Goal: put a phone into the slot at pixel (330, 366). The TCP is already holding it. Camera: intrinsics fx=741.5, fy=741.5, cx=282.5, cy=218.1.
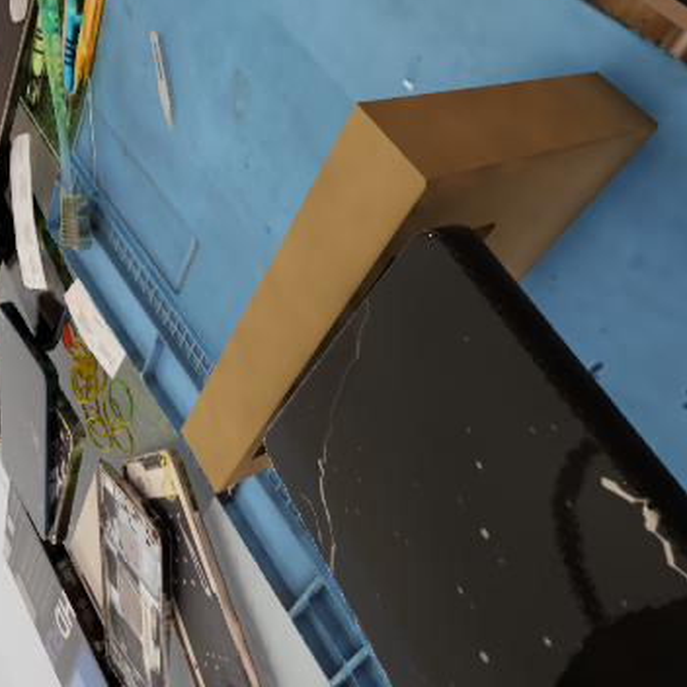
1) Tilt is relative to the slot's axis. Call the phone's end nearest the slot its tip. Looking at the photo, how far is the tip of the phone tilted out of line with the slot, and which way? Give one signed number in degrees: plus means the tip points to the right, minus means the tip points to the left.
3°

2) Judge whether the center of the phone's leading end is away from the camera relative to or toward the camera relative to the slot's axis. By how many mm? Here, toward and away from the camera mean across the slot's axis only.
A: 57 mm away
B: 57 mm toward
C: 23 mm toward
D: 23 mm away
C
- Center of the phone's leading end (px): [342, 341]
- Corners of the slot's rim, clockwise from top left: [393, 254], [436, 240], [286, 443], [249, 461]
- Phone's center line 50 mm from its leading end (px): [510, 605]
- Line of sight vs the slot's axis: 74 deg
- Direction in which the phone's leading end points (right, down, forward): [-0.49, -0.74, 0.46]
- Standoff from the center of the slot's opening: 4 mm
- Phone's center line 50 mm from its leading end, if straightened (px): [526, 594]
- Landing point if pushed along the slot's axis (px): [330, 325]
